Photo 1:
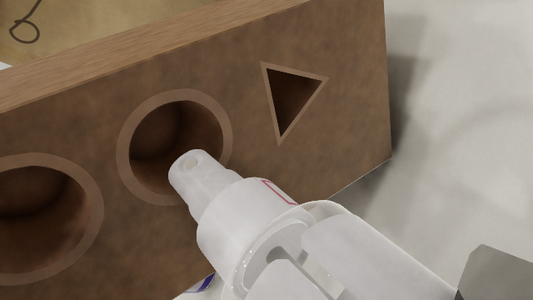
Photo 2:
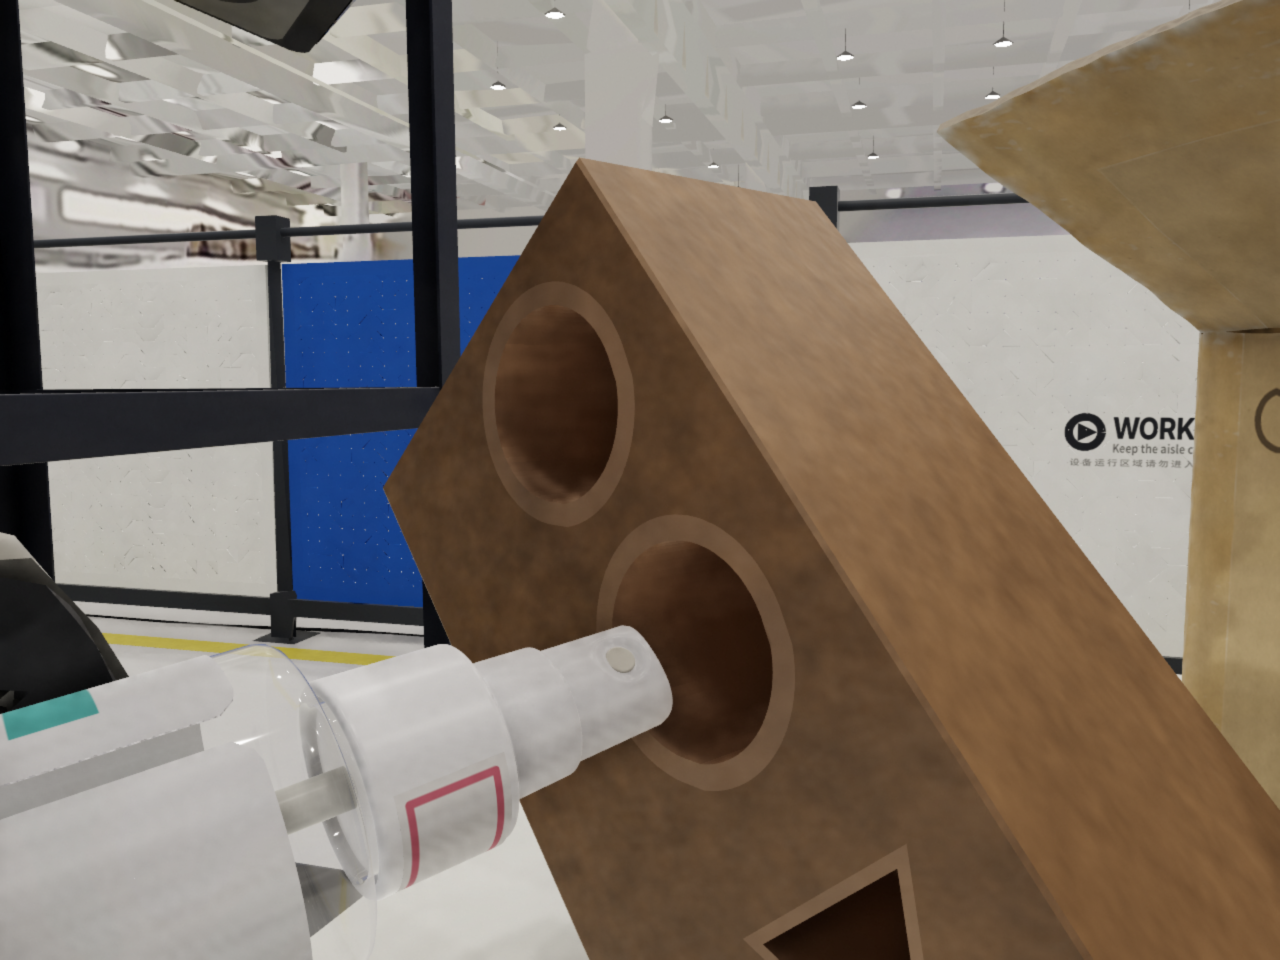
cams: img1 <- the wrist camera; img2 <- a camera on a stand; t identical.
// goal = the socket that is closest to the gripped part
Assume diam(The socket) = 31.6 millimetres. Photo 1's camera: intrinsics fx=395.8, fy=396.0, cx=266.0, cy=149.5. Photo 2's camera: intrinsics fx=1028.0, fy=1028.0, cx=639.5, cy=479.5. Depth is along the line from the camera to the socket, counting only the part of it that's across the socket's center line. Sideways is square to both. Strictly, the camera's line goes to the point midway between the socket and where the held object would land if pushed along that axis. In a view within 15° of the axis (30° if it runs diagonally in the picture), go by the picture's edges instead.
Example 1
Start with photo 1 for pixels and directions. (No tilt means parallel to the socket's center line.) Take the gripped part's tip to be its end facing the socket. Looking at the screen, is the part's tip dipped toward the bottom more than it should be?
No
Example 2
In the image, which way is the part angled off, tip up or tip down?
Tip up
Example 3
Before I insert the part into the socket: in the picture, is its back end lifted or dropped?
Dropped
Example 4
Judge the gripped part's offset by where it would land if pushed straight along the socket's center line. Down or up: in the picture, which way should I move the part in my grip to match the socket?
up
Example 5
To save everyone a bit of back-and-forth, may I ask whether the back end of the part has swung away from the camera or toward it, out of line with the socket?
Away
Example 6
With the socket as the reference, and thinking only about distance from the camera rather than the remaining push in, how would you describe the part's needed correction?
Closer to the camera
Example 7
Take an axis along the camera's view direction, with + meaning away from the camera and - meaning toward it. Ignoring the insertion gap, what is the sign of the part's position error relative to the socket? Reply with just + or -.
+
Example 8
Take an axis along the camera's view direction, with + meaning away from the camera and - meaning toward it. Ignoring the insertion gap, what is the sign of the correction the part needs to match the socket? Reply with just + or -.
-
